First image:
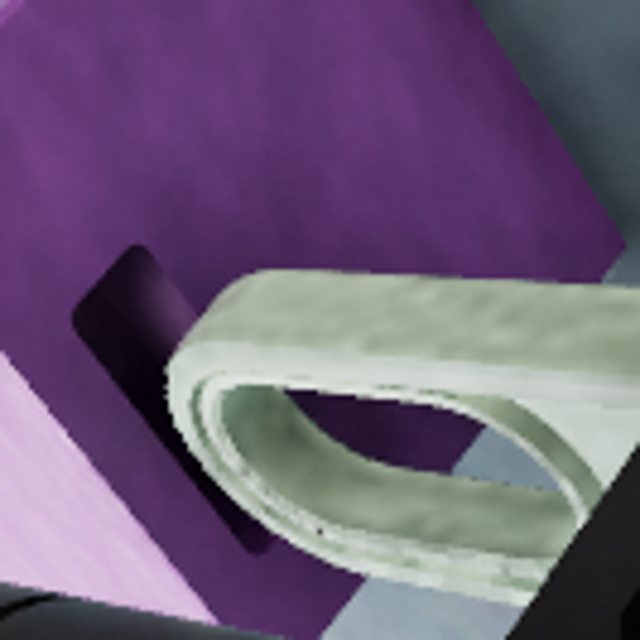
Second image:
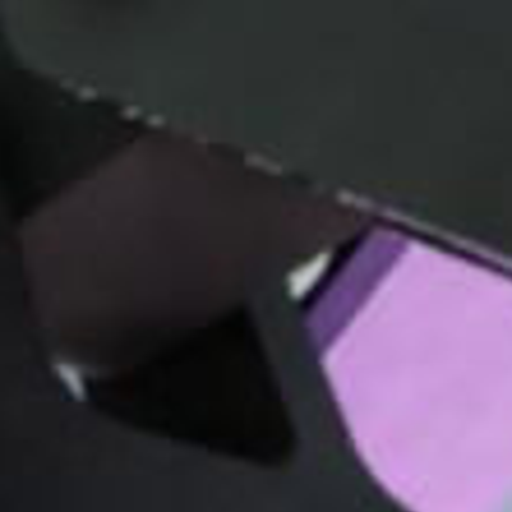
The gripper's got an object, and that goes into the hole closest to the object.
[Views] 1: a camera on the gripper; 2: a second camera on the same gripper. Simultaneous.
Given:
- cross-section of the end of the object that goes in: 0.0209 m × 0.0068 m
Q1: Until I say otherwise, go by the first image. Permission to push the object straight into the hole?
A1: No. Tilt the object's back end 4 degrees toward the top of the picture and 8 degrees nearer to the camera, pivoting on its leading end. Then slide it straight in.
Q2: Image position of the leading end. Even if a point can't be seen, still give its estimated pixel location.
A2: (212, 411)
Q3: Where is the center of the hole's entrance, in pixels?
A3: (198, 403)
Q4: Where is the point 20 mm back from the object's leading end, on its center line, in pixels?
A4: (460, 444)
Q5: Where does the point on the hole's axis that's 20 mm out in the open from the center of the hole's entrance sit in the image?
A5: (409, 408)
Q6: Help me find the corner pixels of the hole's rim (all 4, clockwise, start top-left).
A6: (138, 235), (322, 482), (256, 564), (64, 317)
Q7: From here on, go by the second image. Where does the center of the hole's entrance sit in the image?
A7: (303, 270)
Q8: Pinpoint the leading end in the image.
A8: (295, 267)
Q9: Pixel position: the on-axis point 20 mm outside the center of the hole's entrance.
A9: (134, 240)
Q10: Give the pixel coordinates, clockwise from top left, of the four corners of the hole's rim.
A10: (348, 160), (384, 214), (259, 378), (228, 322)
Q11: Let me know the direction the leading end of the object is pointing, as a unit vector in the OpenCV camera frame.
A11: [0.70, 0.33, 0.63]
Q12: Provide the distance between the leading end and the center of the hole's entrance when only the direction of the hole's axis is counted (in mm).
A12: 1 mm
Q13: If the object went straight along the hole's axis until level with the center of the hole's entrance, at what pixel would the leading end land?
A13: (306, 269)
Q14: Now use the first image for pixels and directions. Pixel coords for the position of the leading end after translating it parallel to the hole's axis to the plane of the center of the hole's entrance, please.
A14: (199, 410)
